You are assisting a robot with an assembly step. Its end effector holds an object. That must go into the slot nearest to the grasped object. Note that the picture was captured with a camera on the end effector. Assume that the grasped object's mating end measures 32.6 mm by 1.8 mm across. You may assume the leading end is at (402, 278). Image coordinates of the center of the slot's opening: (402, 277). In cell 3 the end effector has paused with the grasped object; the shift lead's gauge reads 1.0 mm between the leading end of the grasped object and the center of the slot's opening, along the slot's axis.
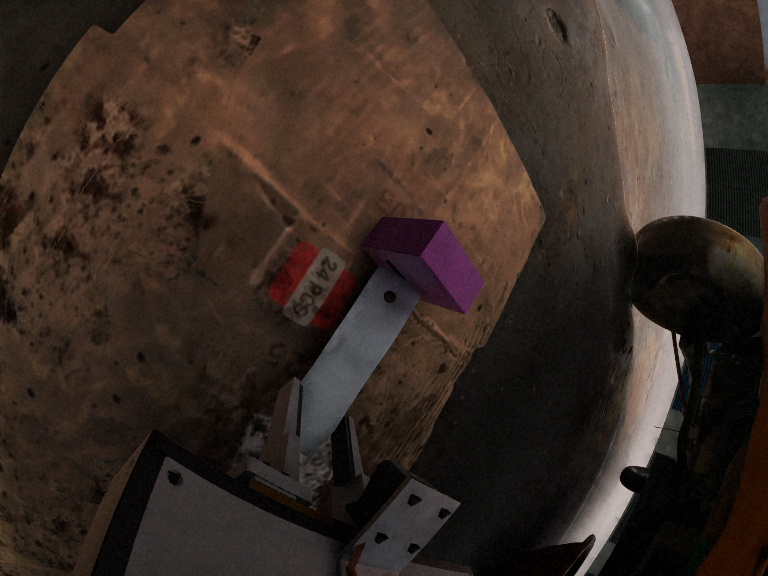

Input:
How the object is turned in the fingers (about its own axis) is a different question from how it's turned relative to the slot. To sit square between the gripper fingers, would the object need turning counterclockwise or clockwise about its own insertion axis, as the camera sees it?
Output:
Clockwise
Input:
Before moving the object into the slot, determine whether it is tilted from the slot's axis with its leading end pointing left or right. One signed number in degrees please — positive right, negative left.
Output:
-1
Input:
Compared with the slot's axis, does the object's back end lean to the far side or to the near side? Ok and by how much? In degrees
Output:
Near side, 5°
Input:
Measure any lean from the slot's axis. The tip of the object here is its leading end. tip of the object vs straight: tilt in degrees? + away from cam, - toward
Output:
+5°
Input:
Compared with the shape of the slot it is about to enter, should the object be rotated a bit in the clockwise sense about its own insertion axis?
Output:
Yes
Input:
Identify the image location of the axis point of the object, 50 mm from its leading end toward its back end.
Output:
(358, 344)
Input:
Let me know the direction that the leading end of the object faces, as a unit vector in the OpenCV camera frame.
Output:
[0.53, -0.78, 0.33]
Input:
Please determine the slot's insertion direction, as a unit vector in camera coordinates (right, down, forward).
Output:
[0.56, -0.79, 0.24]
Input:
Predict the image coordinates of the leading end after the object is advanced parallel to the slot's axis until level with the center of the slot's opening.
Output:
(403, 277)
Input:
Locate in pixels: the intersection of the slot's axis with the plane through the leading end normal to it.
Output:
(401, 279)
